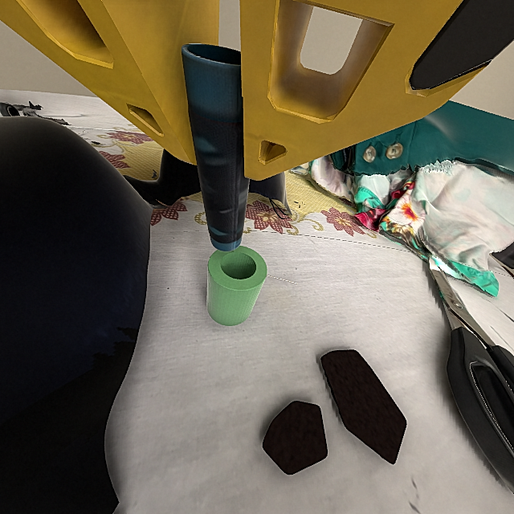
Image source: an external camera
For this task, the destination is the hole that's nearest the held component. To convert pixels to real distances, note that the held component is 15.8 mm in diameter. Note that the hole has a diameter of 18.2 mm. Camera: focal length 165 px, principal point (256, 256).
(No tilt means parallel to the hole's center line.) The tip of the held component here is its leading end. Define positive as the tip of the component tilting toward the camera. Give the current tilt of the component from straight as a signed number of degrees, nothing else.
-14
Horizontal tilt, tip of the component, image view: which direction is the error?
Right
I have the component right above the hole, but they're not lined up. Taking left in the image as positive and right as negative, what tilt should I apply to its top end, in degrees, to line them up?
-4°
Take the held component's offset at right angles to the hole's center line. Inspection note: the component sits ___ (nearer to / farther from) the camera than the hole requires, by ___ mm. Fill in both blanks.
Farther from, 6.8 mm
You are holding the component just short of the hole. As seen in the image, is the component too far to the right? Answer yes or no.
No
